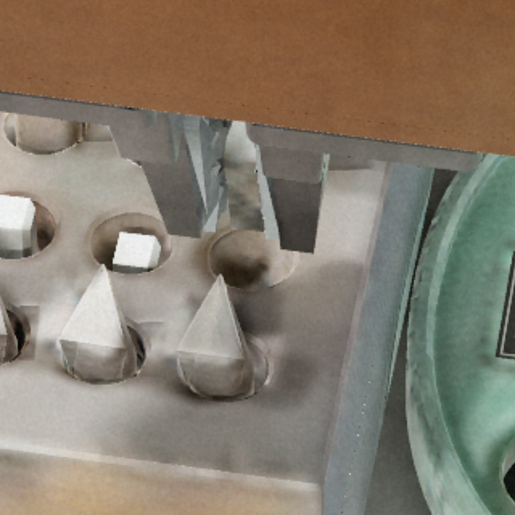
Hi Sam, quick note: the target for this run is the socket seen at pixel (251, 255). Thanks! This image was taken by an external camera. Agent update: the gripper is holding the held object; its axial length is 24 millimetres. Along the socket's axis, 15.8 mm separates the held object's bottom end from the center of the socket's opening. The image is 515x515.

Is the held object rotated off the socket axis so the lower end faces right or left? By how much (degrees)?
2 deg right
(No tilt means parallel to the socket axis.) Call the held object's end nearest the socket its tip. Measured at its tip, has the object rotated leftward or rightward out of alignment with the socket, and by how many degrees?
Rightward, 2°
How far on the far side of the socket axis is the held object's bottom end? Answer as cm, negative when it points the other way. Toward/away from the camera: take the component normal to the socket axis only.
-0.60
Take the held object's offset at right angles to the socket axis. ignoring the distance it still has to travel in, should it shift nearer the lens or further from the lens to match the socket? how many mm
further from the lens, 6.0 mm
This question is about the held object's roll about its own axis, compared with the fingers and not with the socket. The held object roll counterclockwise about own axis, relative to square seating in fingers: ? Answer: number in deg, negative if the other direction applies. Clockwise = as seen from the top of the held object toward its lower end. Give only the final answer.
2
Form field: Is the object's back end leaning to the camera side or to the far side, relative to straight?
The back end leans 20° to the camera side.
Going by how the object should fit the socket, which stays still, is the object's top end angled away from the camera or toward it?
The top end is angled 20 degrees toward the camera.
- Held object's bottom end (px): [255, 210]
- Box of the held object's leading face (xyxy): [231, 188, 280, 233]
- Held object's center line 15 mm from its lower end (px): [251, 166]
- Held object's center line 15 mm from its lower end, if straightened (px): [255, 134]
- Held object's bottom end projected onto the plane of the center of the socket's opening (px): [256, 287]
